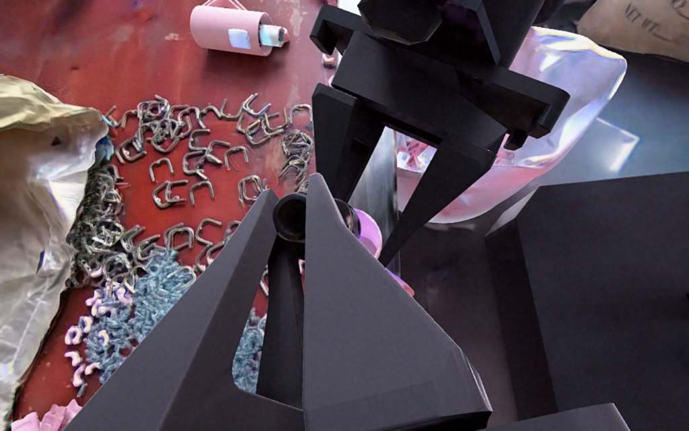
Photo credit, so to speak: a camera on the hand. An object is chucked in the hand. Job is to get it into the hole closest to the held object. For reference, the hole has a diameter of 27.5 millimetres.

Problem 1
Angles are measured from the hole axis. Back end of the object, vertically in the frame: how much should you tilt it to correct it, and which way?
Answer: 8°, up
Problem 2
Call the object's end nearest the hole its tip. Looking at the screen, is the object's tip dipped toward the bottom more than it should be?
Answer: No
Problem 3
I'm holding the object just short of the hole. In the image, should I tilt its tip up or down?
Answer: Down
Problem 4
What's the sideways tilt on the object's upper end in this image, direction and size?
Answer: Left, 4°
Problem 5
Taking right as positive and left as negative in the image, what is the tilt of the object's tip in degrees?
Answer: 4°
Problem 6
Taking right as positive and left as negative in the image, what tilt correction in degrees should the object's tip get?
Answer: -4°
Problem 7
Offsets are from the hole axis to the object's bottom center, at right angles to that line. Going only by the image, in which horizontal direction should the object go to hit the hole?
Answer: Rightward
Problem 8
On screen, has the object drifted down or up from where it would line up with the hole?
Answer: Up
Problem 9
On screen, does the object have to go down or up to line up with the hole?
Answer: Down
